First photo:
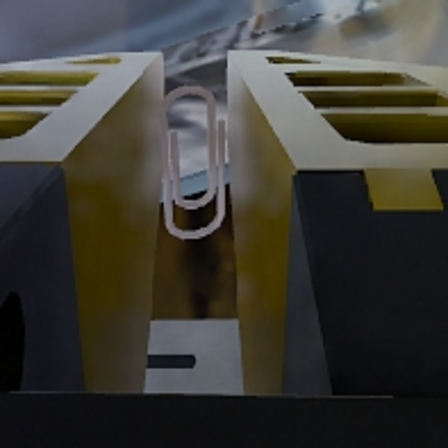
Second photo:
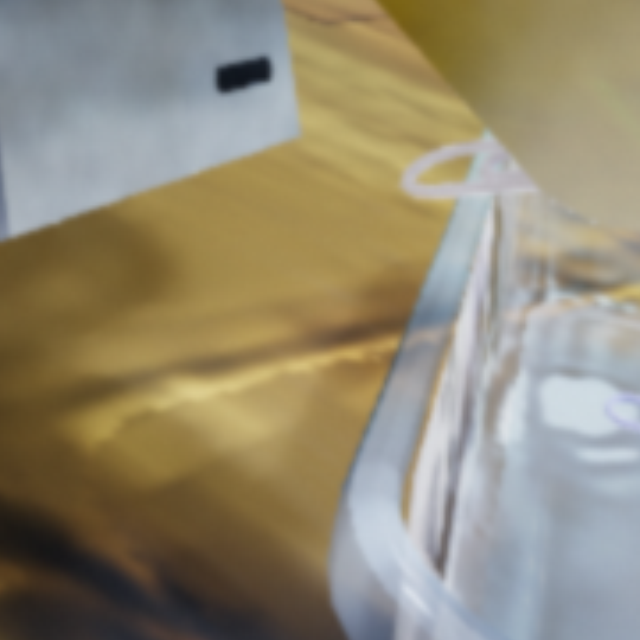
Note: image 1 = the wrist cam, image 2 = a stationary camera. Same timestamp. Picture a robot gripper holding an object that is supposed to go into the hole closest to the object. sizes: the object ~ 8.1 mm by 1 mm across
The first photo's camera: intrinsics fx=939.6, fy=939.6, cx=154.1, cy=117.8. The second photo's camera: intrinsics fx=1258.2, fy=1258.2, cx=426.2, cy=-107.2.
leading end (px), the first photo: [196, 237]
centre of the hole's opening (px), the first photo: [163, 361]
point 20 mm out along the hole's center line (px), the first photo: [144, 278]
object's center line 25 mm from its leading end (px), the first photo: [191, 108]
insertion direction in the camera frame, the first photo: [0.13, 0.71, 0.70]
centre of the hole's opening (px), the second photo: [244, 74]
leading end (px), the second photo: [404, 173]
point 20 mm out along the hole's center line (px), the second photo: [452, 48]
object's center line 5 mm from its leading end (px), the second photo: [461, 168]
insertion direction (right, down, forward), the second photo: [-0.90, 0.16, 0.40]
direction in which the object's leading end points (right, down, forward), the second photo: [-0.86, 0.19, 0.47]
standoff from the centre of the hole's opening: 17.0 mm
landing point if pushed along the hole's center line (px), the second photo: [221, 188]
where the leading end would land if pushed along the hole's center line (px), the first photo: [207, 308]
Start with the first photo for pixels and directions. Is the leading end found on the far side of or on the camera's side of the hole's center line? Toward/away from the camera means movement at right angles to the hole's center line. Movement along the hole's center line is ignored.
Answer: far side
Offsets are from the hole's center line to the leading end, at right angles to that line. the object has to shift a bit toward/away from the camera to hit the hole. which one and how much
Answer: toward, 7.3 mm
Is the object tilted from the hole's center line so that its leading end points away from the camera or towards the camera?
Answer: away
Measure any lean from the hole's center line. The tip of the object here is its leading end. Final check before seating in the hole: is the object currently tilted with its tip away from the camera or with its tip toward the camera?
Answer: It is tilted with its tip 2° away from the camera.
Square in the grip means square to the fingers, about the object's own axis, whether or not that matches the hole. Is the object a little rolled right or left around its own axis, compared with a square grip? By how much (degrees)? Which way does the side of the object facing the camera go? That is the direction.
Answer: right, 14°
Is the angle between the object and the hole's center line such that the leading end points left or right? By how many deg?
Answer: left, 4°
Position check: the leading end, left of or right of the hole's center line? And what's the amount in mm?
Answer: right, 7.6 mm
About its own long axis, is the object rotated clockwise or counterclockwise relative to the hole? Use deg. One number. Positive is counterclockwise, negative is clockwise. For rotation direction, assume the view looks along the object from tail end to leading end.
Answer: 16
